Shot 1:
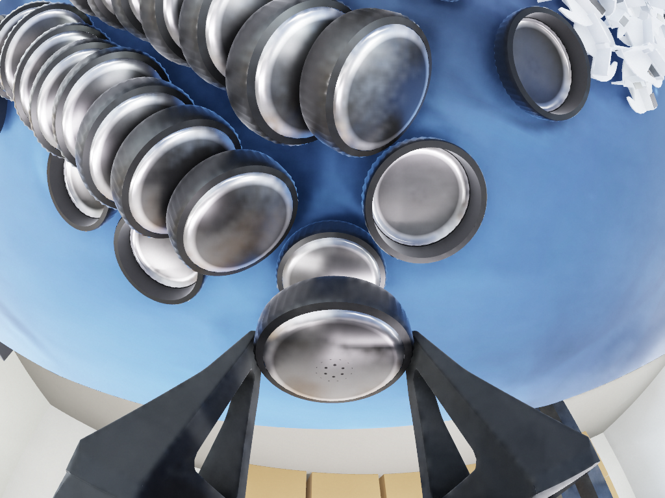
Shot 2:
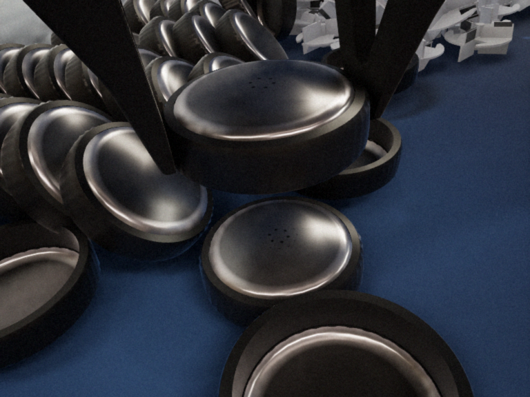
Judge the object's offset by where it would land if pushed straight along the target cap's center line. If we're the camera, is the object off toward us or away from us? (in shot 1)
toward us
